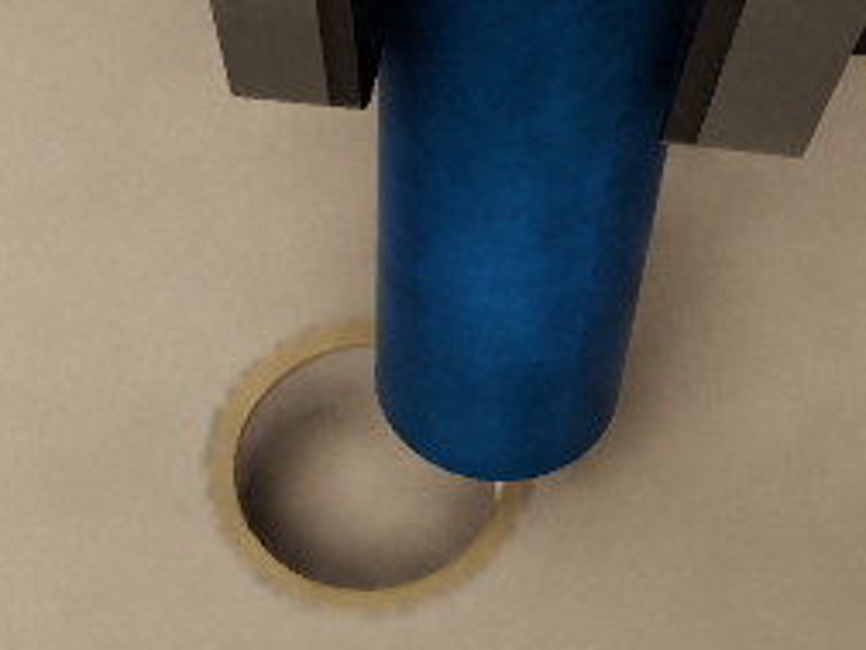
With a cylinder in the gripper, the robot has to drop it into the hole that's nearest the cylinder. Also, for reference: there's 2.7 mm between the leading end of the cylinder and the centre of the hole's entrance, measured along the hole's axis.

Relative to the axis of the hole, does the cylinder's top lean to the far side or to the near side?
Far side

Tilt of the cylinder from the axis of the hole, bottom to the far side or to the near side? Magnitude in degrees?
7 degrees to the near side

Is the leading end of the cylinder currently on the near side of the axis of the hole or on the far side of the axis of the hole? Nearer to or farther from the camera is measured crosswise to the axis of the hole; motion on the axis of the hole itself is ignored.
Far side
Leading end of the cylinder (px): (495, 384)
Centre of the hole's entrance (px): (368, 463)
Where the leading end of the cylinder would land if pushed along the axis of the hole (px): (493, 403)
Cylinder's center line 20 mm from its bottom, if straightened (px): (515, 221)
